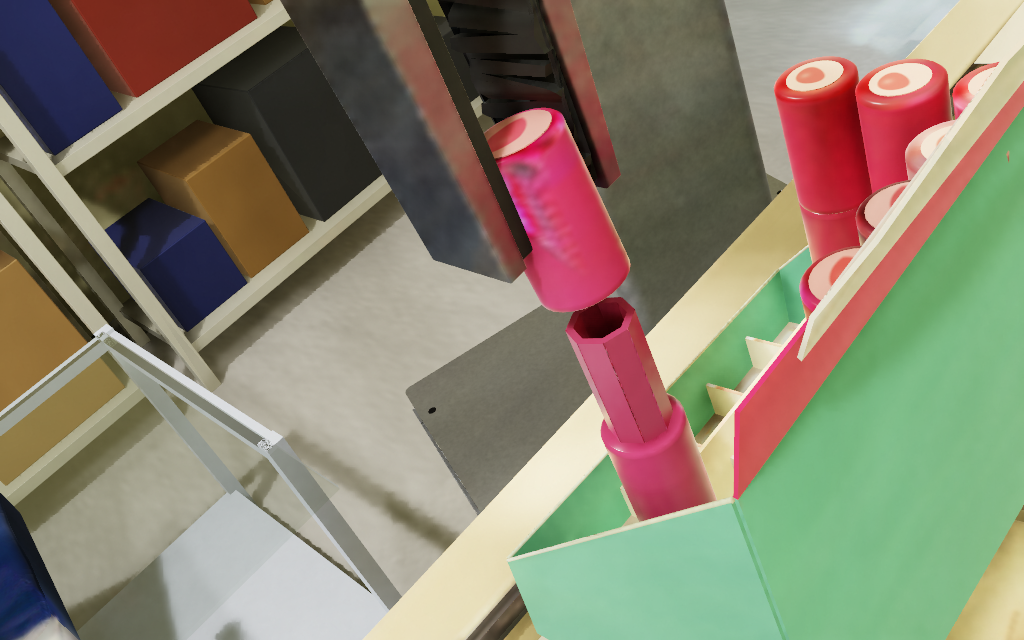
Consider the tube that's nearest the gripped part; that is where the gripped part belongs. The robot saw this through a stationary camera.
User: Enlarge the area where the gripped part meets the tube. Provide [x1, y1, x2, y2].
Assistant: [430, 120, 720, 410]
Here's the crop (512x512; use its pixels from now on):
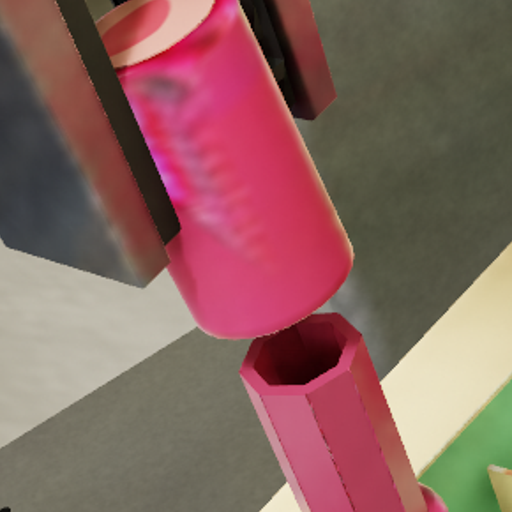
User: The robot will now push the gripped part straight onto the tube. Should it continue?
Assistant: Not yet. Swing the gripped part's upper end 4° right and 5° closer to the camera, pivoting on its lower end. Then push it straight on.
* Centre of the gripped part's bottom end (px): (273, 285)
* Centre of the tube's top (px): (299, 353)
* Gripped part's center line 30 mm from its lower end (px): (144, 27)
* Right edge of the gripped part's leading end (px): (352, 247)
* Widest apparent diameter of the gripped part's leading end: 173 px
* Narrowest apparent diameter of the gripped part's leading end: 89 px
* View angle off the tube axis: 52°
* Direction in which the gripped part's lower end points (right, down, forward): [0.42, 0.75, 0.52]
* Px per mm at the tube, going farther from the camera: 6.1
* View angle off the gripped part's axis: 59°
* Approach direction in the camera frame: [0.35, 0.73, 0.59]
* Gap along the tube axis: 8.9 mm
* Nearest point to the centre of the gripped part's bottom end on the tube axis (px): (272, 287)
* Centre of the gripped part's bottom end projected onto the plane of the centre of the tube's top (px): (300, 351)
